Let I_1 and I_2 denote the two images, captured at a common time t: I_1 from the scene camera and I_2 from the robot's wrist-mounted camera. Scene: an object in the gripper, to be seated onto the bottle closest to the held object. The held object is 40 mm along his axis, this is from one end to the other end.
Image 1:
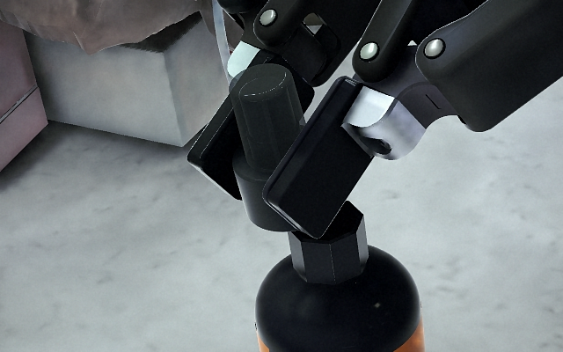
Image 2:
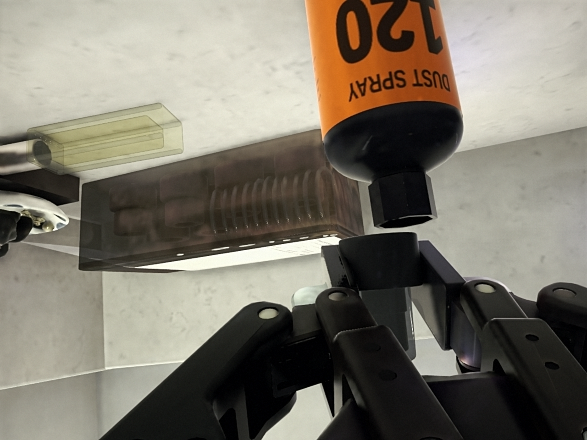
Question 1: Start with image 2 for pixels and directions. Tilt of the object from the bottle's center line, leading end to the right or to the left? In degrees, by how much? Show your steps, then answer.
Leading end at (377, 236)
20 mm back along its center line: (383, 297)
If it were straight, that would be at (386, 296)
The difference has a component of 2.8 px to the left
At about 3.1 px/mm, that's 2.8 / 3.1 = 0.9 mm
Its tail end leans asin(0.9 / 20) = 3° that way, so its leading end points to the right
So: Right, 3°
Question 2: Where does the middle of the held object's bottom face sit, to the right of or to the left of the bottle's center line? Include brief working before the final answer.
Leading end at (377, 236), bottle at (405, 222)
Gap along the axis ≈ 3.3 mm
Pushed straight on, it lands at (375, 227)
Its miss has a component of 29.9 px to the left
Scale that way ≈ 3.06 px/mm
Offset = 29.9 / 3.06 = 9.8 mm
So: Left
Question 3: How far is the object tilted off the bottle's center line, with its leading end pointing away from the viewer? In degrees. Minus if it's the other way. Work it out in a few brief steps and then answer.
If it were straight, the object would be seen about 81° from end-on
It's seen about 85° from end-on
Its tail end leans 85 - 81 = 4° away from the viewer, so its leading end points toward the viewer
So: -4
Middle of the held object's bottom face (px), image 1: (292, 202)
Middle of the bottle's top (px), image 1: (325, 220)
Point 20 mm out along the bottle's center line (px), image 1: (316, 159)
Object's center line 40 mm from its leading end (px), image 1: (259, 80)
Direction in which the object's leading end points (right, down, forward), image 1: [0.21, 0.78, 0.58]
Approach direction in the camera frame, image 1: [0.14, 0.82, 0.56]
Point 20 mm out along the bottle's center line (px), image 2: (415, 282)
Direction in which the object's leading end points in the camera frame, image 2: [-0.08, -0.99, 0.13]
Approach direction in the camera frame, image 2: [-0.11, -0.97, 0.21]
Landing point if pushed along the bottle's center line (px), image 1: (294, 212)
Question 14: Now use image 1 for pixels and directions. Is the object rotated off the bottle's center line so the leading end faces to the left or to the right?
Right
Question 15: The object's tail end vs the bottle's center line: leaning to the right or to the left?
Left
